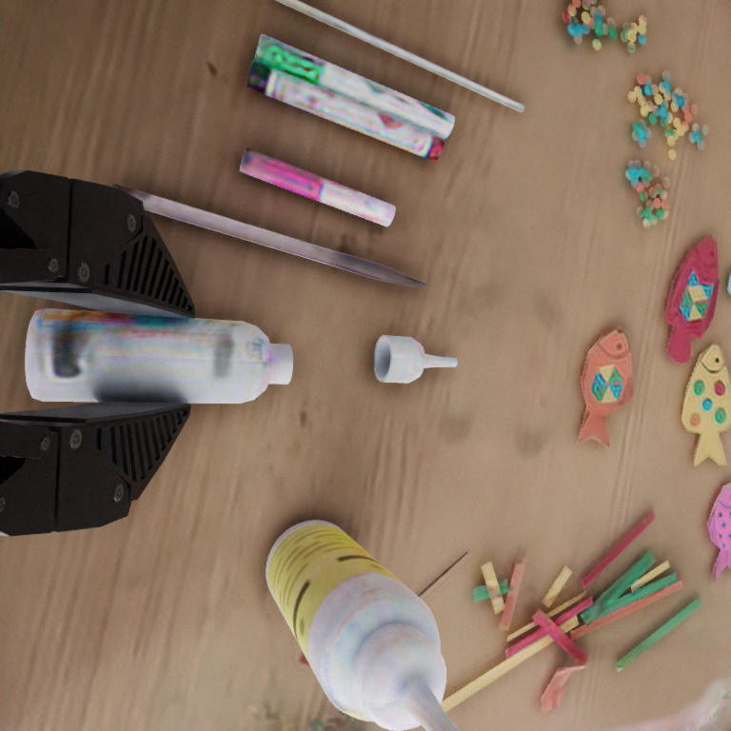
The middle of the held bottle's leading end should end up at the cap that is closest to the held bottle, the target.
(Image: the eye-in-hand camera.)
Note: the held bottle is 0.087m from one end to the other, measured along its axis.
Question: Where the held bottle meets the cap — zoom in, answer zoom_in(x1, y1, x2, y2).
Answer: zoom_in(90, 230, 470, 610)
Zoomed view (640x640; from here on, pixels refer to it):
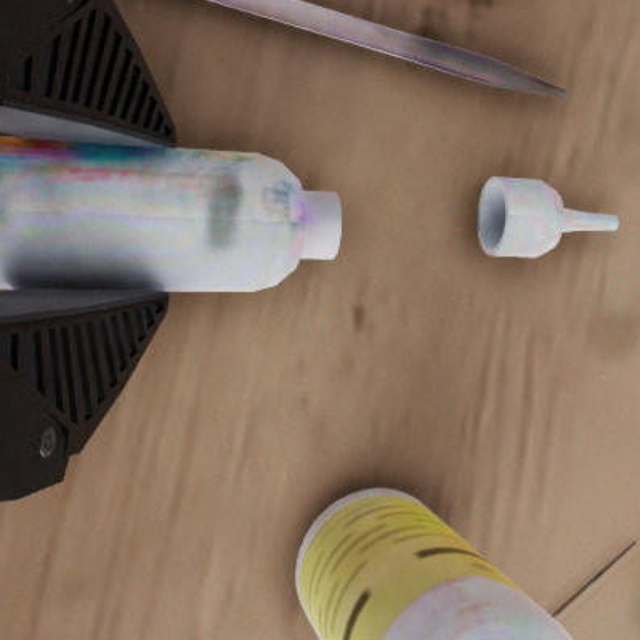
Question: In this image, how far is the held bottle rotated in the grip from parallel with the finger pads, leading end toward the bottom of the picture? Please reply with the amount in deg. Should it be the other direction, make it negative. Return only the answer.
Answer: 0
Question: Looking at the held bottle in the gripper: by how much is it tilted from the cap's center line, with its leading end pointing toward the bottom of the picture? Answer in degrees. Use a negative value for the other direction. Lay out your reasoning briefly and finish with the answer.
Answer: Leading end at (332, 225)
50 mm back along its center line: (100, 216)
If it were straight, that would be at (100, 214)
The difference has a component of 2.6 px toward the bottom of the picture
At about 4.75 px/mm, that's 2.6 / 4.75 = 0.5 mm
Its rear end leans asin(0.5 / 50) = 1° that way, so its leading end points toward the top of the picture
=> -1
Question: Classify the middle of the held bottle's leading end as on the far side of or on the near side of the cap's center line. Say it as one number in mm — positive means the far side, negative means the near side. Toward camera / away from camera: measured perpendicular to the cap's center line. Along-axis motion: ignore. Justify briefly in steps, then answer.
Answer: Leading end at (332, 225), cap at (492, 216)
Gap along the axis ≈ 41.4 mm
Pushed straight in, it lands at (497, 233)
Its miss has a component of 6.5 px to the near side
Scale that way ≈ 1.59 px/mm
Offset = 6.5 / 1.59 = 4.1 mm
=> -4.1
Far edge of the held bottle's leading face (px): (324, 224)
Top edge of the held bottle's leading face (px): (334, 192)
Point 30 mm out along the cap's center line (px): (376, 209)
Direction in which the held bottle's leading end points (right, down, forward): [0.92, 0.04, 0.38]
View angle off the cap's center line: 67°
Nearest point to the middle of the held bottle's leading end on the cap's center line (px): (329, 206)
